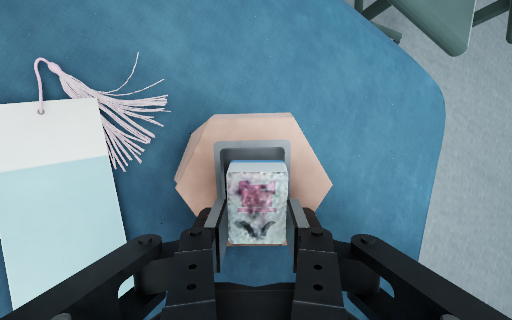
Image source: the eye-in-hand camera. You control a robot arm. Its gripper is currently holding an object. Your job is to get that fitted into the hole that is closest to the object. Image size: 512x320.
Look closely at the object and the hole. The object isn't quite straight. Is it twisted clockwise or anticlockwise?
clockwise
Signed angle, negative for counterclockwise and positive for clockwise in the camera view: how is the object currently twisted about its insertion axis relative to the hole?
2°
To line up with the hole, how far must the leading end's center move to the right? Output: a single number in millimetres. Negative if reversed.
-2.7
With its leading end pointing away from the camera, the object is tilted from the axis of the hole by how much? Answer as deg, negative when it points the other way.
0
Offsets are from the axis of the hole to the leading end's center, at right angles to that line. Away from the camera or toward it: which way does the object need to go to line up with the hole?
toward
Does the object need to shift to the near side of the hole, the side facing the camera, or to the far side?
near
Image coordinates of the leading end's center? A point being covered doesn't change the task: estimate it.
(257, 194)
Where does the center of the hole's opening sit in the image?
(253, 186)
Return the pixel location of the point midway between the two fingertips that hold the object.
(256, 219)
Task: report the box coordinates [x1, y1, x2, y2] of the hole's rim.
[219, 146, 284, 223]
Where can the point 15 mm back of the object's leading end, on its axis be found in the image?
(257, 204)
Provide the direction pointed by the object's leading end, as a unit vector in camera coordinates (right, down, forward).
[0.01, -0.28, 0.96]
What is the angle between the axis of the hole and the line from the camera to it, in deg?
22
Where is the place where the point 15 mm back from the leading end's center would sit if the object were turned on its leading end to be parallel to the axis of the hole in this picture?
(257, 204)
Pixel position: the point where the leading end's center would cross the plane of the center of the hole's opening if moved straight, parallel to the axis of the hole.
(257, 193)
